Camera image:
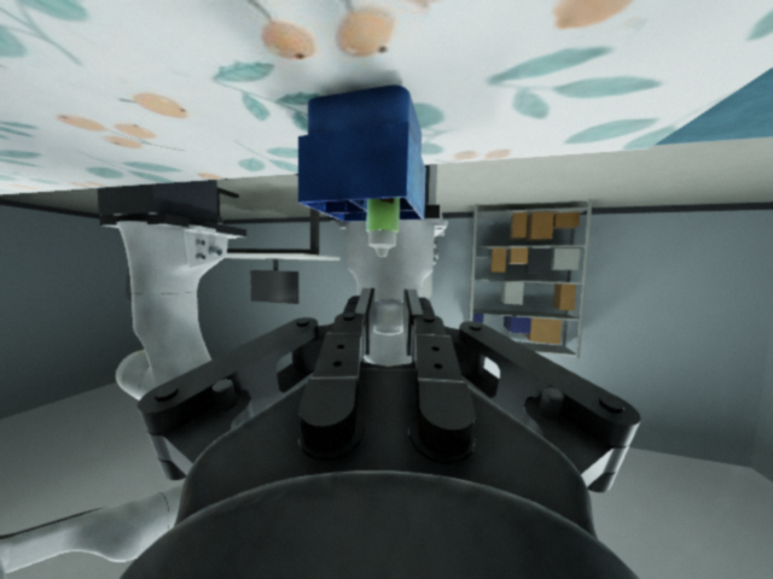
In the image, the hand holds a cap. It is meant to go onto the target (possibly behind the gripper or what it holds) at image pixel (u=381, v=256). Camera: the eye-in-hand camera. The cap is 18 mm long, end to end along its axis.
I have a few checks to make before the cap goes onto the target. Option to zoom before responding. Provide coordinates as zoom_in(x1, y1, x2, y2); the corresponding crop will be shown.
zoom_in(330, 230, 460, 360)
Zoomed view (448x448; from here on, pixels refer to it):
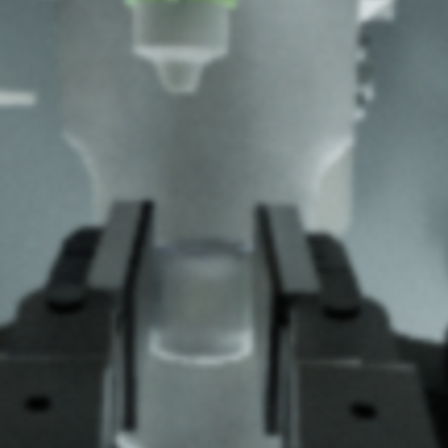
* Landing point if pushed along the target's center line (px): (206, 93)
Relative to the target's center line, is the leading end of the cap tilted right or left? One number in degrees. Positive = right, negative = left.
0
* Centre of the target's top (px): (179, 91)
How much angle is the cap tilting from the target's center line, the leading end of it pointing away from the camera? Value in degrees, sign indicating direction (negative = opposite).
-1
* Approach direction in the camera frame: [0.02, -1.00, -0.08]
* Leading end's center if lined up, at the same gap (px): (175, 249)
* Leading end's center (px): (203, 244)
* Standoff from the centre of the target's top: 25.5 mm
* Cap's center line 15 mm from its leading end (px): (201, 331)
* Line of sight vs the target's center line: 88°
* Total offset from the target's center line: 8.5 mm
